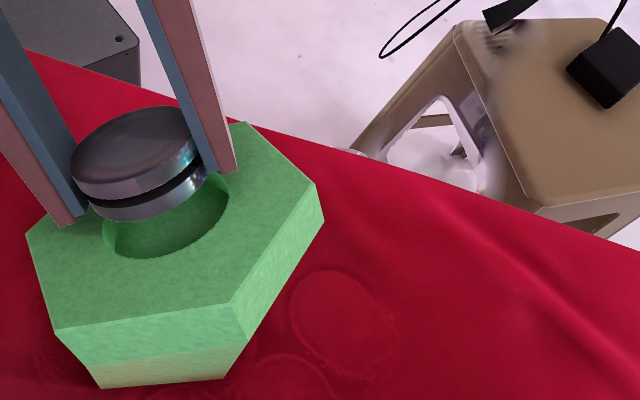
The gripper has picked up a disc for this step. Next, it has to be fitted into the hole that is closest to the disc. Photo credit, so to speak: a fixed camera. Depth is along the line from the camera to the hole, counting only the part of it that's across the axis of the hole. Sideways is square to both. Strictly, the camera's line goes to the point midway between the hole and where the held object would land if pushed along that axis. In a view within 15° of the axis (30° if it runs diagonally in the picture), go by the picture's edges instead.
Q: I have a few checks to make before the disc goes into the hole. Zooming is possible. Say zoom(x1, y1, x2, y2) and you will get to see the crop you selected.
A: zoom(60, 110, 280, 330)
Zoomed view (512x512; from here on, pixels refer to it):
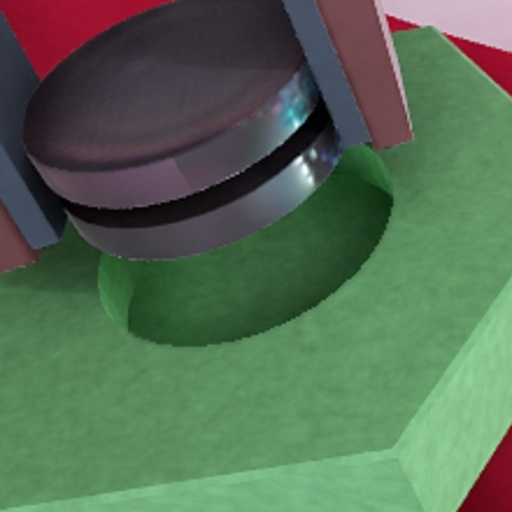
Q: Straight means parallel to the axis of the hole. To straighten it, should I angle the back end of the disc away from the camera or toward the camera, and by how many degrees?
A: Toward the camera, 2 degrees
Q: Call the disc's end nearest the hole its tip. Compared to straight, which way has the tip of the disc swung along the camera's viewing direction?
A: Toward the camera
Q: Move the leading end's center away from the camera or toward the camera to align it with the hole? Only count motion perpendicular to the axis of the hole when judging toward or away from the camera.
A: toward
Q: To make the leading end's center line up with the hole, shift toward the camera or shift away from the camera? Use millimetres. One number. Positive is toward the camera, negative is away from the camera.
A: 5.1
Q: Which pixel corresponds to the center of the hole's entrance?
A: (246, 228)
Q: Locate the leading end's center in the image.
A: (214, 161)
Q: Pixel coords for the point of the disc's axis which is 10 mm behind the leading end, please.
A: (177, 93)
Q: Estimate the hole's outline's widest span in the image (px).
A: 315
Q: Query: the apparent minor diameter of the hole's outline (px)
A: 187
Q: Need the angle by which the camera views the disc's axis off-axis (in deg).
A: 58
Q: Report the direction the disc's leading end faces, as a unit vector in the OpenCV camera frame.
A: [0.20, 0.73, 0.65]
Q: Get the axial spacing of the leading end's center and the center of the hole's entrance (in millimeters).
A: 6.8
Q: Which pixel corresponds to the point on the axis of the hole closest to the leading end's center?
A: (223, 186)
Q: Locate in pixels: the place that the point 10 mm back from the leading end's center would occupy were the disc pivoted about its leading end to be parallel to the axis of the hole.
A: (179, 94)
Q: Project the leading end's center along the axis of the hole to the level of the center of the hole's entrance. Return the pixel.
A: (236, 203)
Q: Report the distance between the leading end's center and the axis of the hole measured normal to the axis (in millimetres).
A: 5.2
